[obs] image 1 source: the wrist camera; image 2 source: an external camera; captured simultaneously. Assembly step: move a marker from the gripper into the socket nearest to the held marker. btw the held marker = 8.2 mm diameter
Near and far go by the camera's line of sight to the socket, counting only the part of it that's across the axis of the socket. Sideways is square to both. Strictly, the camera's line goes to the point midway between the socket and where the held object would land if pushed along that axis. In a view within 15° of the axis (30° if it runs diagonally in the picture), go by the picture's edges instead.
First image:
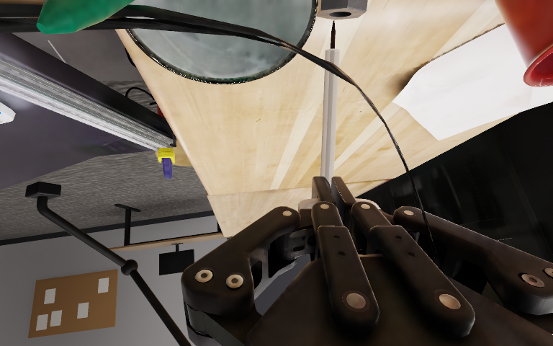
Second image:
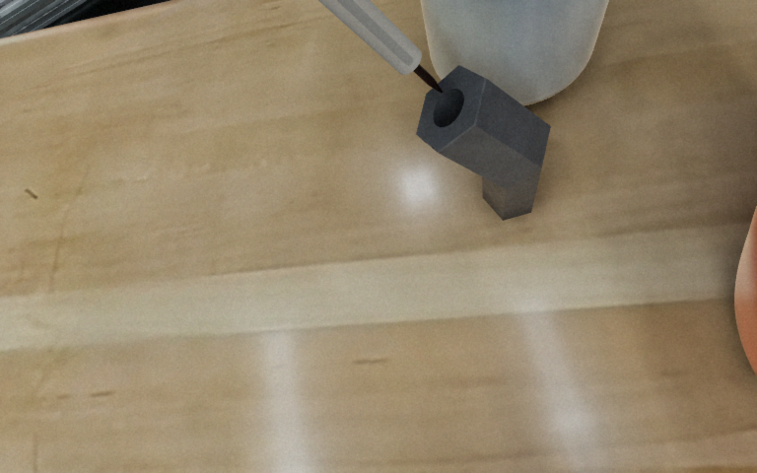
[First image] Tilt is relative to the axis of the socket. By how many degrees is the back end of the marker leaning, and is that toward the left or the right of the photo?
3°, toward the right.

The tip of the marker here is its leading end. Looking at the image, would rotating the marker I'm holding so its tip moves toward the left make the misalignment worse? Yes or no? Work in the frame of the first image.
Yes

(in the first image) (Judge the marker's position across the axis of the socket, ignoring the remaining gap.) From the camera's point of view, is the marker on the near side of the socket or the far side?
The near side.

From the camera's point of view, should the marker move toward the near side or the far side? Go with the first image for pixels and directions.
Toward the far side.

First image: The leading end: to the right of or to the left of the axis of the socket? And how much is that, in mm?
left, 3.3 mm

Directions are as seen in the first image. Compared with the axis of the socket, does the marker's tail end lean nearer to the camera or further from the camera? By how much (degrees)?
nearer, 8°

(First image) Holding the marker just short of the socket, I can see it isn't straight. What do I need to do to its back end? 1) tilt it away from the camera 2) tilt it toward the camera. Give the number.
1

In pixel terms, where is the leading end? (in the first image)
(333, 20)

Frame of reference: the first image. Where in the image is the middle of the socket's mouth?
(340, 14)

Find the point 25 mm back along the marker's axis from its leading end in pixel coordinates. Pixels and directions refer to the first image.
(331, 67)

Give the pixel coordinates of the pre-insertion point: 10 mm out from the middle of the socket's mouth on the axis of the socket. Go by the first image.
(338, 34)

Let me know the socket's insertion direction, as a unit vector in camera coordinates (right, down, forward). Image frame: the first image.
[0.02, -0.94, -0.33]

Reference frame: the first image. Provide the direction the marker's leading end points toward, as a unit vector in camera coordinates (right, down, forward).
[0.01, -0.98, -0.18]

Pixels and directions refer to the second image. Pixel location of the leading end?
(441, 92)

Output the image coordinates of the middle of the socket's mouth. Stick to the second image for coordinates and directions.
(448, 108)

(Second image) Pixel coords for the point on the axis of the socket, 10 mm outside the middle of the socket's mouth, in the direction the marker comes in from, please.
(425, 93)

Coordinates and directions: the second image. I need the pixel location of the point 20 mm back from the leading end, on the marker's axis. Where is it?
(401, 53)

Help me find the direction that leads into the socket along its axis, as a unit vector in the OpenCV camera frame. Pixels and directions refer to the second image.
[0.76, 0.26, 0.60]

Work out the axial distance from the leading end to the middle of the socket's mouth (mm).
3.4 mm

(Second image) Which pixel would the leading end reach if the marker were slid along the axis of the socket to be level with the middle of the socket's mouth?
(449, 96)

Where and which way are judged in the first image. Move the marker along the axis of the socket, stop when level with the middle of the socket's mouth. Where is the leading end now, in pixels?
(334, 13)
